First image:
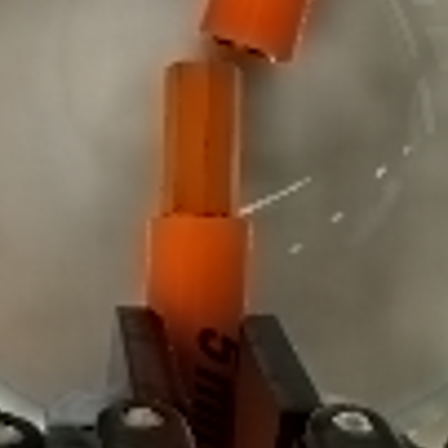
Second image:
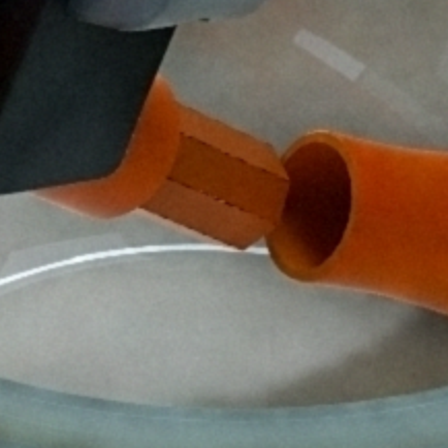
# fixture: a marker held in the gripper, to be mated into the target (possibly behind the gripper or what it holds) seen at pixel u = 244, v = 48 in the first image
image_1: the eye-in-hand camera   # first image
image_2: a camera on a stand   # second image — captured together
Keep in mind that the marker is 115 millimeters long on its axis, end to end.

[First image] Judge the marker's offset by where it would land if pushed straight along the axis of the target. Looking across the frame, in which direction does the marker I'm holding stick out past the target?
To the left.

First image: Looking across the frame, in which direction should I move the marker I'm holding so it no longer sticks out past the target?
To the right.

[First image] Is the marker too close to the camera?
No.

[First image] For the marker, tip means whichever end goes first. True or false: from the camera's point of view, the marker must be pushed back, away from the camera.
False

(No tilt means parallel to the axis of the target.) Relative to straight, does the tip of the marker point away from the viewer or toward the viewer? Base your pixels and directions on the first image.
away

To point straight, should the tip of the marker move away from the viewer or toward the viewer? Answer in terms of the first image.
toward

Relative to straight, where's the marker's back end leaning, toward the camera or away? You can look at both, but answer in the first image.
It's leaning toward the camera.

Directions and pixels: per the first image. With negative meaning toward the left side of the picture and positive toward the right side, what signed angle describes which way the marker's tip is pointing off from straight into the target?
-15°
